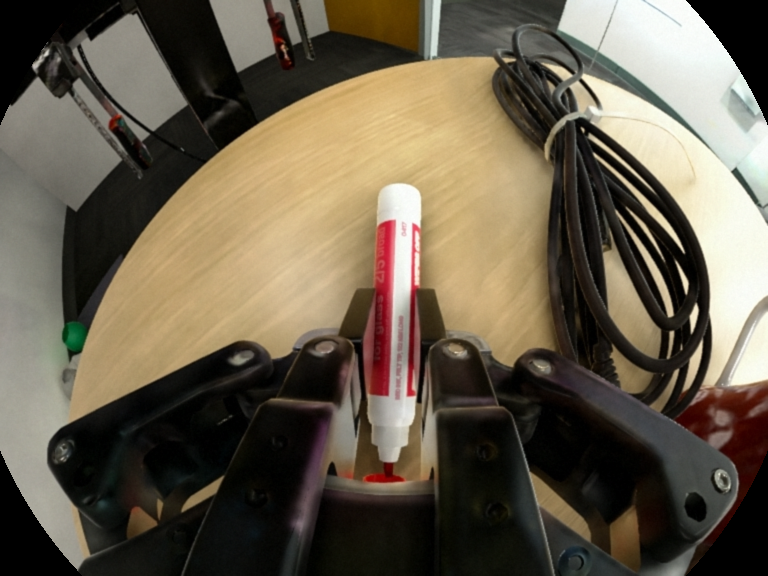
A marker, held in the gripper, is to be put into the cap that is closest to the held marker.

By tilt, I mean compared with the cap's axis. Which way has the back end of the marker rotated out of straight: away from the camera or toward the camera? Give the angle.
Toward the camera, 3°
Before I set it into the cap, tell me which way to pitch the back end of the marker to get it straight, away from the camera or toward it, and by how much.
Away from the camera by 3°
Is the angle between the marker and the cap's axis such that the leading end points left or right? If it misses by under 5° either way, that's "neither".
neither
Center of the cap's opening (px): (384, 479)
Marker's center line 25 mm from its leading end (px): (391, 411)
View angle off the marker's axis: 69°
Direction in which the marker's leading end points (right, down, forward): [-0.05, 0.96, -0.29]
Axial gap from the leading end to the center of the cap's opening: 0.1 cm
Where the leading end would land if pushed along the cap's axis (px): (388, 479)
